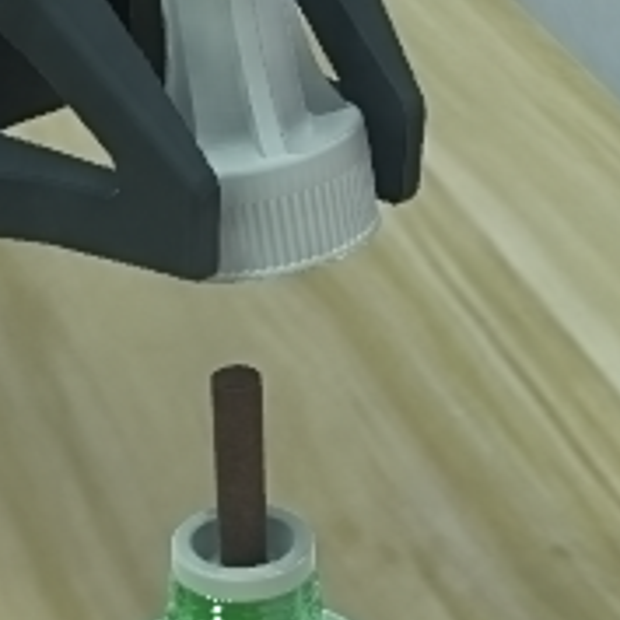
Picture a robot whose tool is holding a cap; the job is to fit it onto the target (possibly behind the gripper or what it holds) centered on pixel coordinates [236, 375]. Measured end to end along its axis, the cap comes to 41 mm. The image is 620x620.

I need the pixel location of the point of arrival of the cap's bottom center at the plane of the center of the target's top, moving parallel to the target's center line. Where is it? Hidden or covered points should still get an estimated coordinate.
(274, 405)

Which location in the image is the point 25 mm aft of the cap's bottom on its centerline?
(234, 41)

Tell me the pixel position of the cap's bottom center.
(269, 240)

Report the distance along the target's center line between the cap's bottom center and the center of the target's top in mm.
23.5 mm

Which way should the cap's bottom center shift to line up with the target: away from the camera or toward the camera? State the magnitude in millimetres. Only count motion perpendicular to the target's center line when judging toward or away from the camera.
Away, 8.7 mm

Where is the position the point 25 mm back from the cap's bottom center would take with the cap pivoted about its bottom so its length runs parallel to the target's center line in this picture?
(263, 45)

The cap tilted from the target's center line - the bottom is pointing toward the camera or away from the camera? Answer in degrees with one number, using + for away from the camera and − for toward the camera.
-7

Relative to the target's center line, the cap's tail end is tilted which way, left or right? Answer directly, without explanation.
Left

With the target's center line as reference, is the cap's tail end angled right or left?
Left
